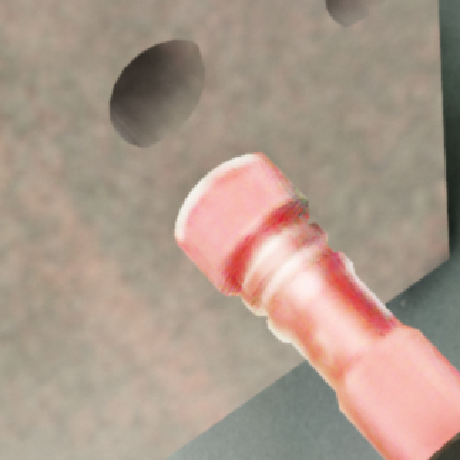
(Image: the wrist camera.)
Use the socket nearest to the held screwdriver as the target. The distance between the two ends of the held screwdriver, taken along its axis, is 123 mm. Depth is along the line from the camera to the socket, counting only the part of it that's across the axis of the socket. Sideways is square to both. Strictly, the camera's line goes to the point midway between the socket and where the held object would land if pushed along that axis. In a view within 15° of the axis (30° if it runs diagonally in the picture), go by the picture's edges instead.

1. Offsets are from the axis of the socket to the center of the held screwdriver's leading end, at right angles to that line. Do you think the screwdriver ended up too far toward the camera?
Yes

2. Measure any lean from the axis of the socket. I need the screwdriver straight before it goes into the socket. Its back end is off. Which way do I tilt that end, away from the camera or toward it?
Toward the camera.

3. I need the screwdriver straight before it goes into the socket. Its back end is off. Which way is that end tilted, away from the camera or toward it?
Away from the camera.

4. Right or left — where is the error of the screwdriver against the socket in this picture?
Left
